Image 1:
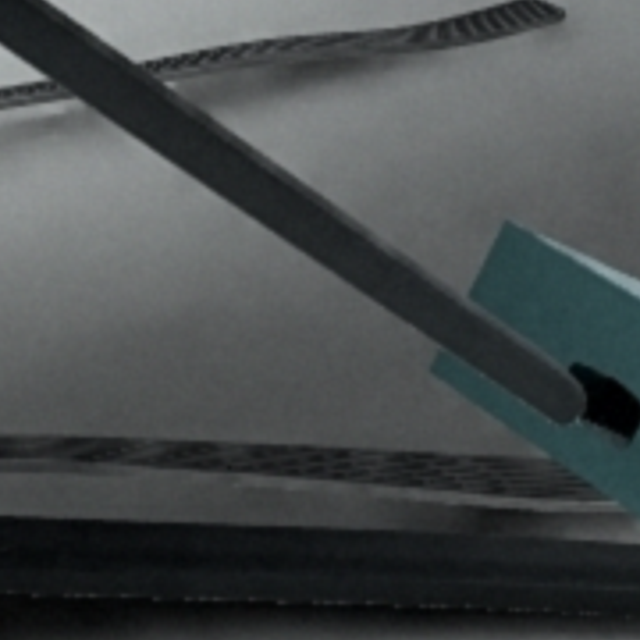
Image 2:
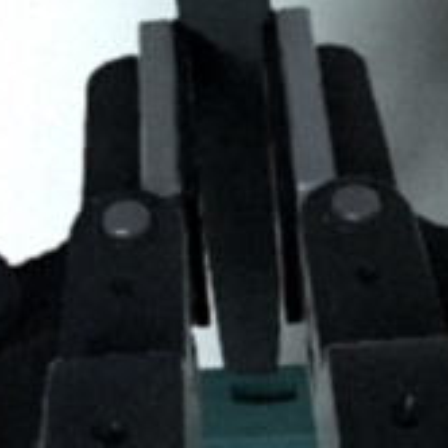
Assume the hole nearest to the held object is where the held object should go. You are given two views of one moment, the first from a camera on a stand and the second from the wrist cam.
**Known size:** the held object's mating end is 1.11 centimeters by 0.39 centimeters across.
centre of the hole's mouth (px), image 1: (600, 403)
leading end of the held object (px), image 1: (559, 393)
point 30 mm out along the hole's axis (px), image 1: (307, 274)
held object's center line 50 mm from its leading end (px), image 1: (92, 63)
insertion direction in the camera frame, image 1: [0.76, 0.35, 0.55]
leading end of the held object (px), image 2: (251, 369)
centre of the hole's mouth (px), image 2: (263, 393)
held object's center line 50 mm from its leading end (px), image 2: (239, 184)
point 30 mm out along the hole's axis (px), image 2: (255, 266)
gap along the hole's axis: 5 mm
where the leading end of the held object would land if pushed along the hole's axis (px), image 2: (253, 391)
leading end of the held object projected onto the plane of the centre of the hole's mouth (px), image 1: (609, 415)
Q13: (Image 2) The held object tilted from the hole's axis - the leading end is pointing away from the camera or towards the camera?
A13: away
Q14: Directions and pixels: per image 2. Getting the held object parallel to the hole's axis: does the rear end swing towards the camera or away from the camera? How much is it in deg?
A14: away, 9°
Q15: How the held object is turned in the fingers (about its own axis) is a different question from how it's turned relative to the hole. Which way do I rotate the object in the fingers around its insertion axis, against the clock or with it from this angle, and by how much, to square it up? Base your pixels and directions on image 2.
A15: Against the clock, 7°
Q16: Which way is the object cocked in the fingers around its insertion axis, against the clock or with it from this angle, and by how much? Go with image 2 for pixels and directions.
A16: With the clock, 7°
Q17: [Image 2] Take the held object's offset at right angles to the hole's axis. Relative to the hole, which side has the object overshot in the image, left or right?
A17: Left
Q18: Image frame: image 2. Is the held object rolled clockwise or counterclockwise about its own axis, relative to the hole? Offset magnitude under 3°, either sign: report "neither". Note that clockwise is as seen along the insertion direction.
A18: clockwise
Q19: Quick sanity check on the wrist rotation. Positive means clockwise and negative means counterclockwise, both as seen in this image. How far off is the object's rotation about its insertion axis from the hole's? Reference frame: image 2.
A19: 5°
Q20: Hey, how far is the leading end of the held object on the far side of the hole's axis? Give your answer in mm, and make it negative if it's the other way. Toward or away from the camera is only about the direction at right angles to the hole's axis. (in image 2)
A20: 0
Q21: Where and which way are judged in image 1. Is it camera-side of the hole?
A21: Yes.
